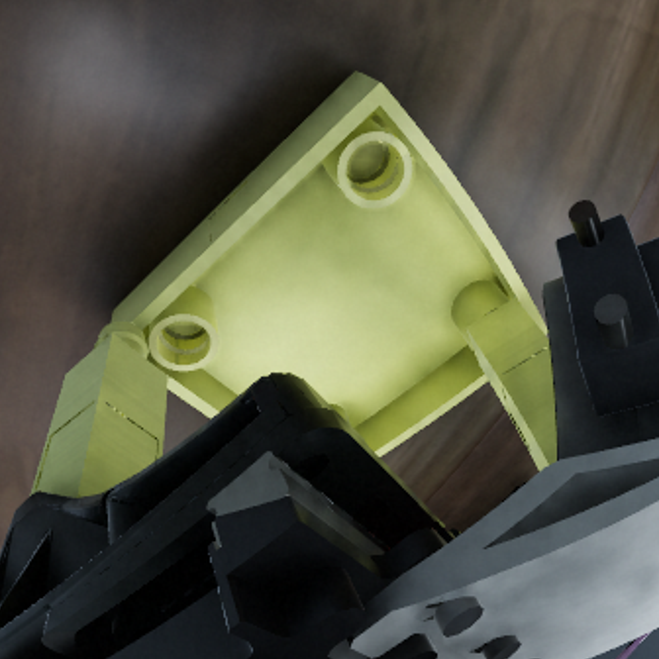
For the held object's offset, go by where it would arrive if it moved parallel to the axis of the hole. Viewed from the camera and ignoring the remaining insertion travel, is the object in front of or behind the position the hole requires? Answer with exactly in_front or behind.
in_front

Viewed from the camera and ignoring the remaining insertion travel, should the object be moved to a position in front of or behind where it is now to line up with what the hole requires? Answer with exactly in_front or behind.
behind

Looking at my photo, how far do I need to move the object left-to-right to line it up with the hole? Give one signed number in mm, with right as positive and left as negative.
+27.5 mm
